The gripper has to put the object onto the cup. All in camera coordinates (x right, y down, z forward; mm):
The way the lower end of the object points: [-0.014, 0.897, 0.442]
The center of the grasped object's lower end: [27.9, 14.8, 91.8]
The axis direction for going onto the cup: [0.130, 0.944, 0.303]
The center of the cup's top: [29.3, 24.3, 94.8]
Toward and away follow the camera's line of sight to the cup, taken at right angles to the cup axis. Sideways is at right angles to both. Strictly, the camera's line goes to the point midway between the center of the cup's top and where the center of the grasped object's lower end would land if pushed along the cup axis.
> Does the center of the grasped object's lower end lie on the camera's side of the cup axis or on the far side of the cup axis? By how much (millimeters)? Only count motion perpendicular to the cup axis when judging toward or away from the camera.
0.0 mm
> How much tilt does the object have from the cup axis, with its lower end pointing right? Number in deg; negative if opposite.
-10
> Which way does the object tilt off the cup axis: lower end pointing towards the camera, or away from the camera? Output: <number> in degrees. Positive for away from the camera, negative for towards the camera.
6
